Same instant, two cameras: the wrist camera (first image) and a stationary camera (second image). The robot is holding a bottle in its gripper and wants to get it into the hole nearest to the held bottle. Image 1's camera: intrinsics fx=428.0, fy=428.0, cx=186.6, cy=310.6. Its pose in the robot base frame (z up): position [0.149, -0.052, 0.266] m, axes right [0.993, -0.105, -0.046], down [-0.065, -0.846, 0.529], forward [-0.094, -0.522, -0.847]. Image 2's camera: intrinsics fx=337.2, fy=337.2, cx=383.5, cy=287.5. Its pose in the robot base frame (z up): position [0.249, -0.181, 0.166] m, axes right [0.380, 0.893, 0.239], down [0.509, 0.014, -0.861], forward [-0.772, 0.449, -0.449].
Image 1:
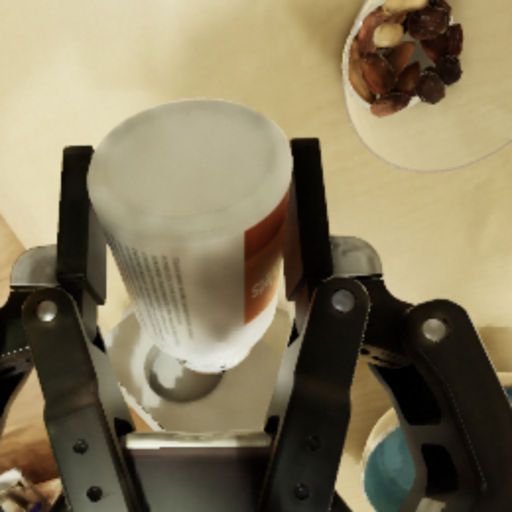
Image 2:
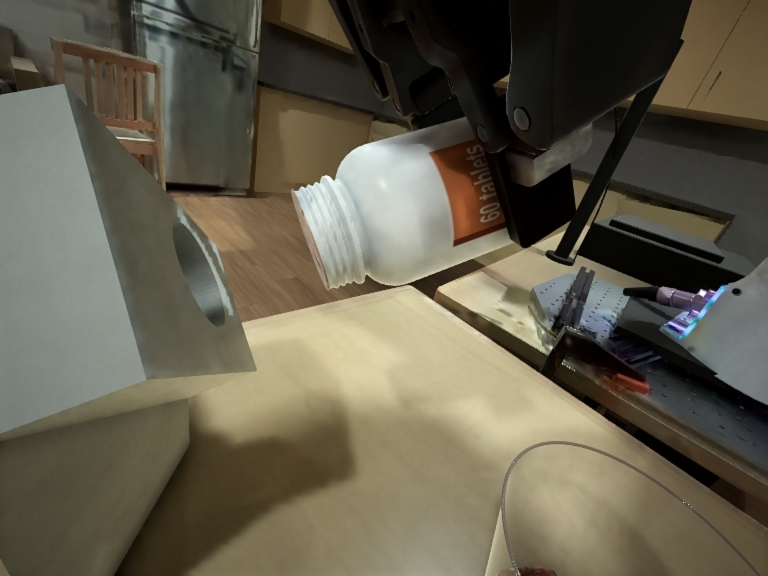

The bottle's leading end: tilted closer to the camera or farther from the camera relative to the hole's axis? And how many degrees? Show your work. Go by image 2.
Leading end at (309, 241)
50 mm back along its center line: (436, 199)
If it were straight, that would be at (436, 202)
The difference has a component of 0.7 px closer to the camera
At about 1.19 px/mm, that's 0.7 / 1.19 = 0.6 mm
Its back end leans asin(0.6 / 50) = 1° that way, so its leading end points farther from the camera
Final answer: 1 degree farther

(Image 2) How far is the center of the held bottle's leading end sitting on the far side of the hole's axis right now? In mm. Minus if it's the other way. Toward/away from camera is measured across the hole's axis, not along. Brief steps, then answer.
Image 2: leading end at (309, 241), hole at (201, 275)
Image 1: leading end at (210, 334), hole at (184, 364)
Let g be the gap along the axis, d the offset away from image 2's camera, and s the offset downward in image 2
s ≈ 0.0 mm
In image 2 it looks 35.0 mm out along the axis: 0.98 g + 0.22 d = 35.0
In image 1 it looks 13.4 mm across the axis (right is positive): -0.77 d + 0.63 s = 13.4
Solving: g = 39.6 mm, d = -17.4 mm
Final answer: -17.4

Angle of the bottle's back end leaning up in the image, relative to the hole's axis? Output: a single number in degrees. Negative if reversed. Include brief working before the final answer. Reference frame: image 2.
Leading end at (309, 241)
50 mm back along its center line: (436, 199)
If it were straight, that would be at (436, 202)
The difference has a component of 2.2 px up in the image
At about 2.7 px/mm, that's 2.2 / 2.7 = 0.8 mm
Its back end leans asin(0.8 / 50) = 1° that way, so its leading end points down in the image
Final answer: 1

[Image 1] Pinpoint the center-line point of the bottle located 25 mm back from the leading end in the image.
(205, 299)

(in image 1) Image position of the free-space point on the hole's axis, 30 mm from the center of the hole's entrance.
(175, 333)

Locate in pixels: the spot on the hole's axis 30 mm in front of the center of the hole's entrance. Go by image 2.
(282, 250)

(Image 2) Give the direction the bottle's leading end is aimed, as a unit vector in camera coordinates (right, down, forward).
[-0.91, 0.35, -0.22]

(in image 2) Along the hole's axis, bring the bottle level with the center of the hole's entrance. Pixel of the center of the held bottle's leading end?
(188, 279)

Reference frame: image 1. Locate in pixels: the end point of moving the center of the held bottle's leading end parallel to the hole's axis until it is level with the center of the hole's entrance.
(215, 376)
